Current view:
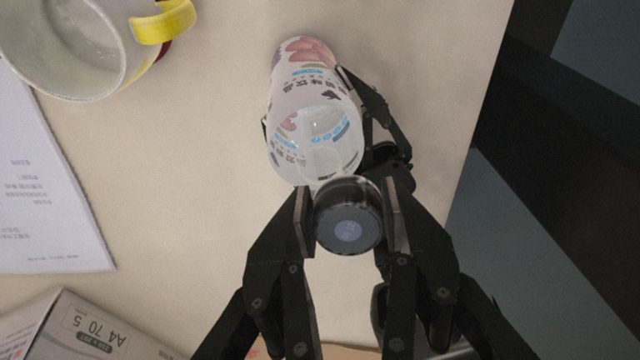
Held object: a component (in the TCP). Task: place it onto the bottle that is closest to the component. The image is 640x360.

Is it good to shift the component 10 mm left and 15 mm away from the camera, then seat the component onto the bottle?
No. Tilt the component's tail end 7° right and 8° away from the camera, pivoting on its leading end. Then make that move, and guide it straight on.
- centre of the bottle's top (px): (323, 184)
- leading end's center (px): (347, 202)
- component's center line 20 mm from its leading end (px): (348, 230)
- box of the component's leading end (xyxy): [313, 173, 381, 229]
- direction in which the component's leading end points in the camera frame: [0.05, -0.53, 0.85]
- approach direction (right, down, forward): [-0.10, -0.61, 0.78]
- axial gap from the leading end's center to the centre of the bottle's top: 35 mm
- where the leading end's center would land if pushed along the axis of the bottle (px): (337, 160)
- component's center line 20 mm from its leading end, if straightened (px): (355, 234)
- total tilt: 11°
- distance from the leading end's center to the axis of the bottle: 18 mm
